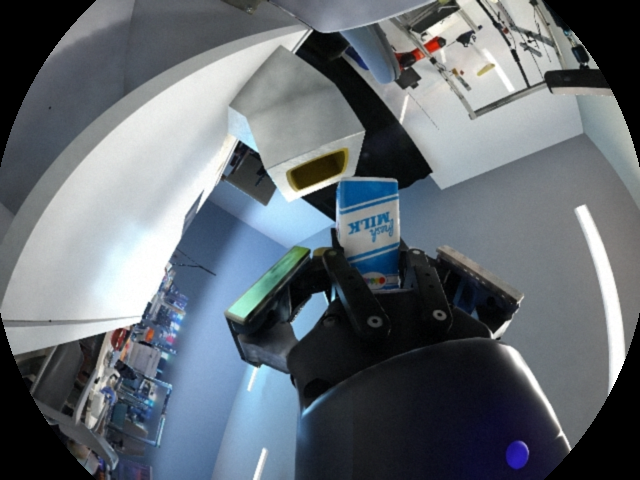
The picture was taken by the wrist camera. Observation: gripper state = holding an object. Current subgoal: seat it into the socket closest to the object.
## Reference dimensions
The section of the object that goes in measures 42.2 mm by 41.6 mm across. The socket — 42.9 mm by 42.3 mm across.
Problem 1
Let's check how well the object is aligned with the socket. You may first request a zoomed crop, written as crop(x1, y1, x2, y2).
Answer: crop(230, 90, 450, 310)
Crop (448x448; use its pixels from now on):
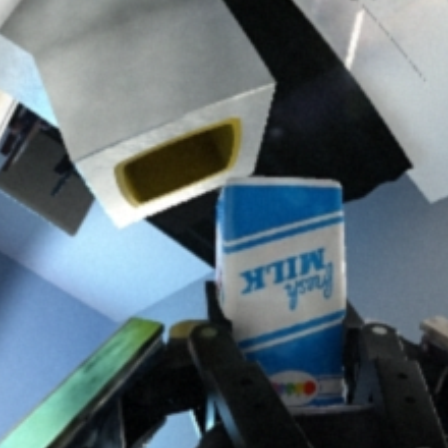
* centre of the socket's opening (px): (181, 166)
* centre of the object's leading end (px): (273, 191)
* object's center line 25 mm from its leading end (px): (275, 261)
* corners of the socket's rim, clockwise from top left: (117, 165), (236, 118), (230, 168), (136, 207)
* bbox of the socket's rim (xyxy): [117, 118, 236, 207]
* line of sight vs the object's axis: 75°
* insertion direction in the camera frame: [-0.39, -0.91, 0.11]
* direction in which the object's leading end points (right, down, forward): [0.00, -1.00, 0.01]
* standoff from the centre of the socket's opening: 22.8 mm
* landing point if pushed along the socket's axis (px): (246, 138)

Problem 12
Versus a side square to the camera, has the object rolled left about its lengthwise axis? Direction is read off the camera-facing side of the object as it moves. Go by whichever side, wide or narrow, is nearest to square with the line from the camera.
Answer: no

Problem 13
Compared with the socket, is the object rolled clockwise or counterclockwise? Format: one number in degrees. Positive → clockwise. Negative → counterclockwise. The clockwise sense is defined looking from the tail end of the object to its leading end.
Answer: +1

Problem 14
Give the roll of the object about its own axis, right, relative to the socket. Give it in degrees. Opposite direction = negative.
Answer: +1

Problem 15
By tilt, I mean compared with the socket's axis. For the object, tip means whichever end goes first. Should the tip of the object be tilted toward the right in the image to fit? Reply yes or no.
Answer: no

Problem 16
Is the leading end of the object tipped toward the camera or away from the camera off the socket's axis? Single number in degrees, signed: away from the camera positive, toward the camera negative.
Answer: -1
